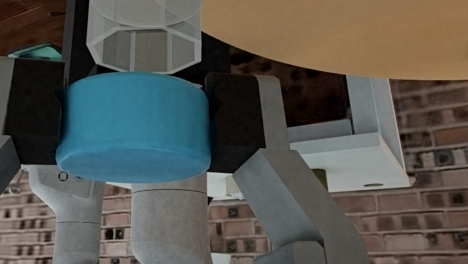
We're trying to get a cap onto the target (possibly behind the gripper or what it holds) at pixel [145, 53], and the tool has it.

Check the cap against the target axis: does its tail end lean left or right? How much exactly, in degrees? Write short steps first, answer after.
Leading end at (135, 99)
10 mm back along its center line: (134, 145)
If it were straight, that would be at (133, 145)
The difference has a component of 0.3 px right
At about 4.89 px/mm, that's 0.3 / 4.89 = 0.1 mm
Its tail end leans asin(0.1 / 10) = 1° that way, so its leading end points left
Answer: Right, 1°

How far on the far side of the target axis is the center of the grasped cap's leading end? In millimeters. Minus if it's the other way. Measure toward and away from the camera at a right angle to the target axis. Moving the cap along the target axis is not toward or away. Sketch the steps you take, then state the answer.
Leading end at (135, 99), target at (145, 53)
Gap along the axis ≈ 9.9 mm
Pushed straight on, it lands at (136, 57)
Its miss has a component of 4.8 px farther from the camera
Scale that way ≈ 1.95 px/mm
Offset = 4.8 / 1.95 = 2.5 mm
Answer: 2.5

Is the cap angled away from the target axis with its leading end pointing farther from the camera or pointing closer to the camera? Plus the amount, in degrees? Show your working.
If it were straight, the cap would be seen about 70° from end-on
It's seen about 69° from end-on
Its tail end leans 70 - 69 = 1° closer to the camera, so its leading end points farther from the camera
Answer: Farther, 1°

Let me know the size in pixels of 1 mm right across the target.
4.6

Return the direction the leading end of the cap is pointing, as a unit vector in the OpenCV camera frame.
[0.00, -0.92, 0.39]
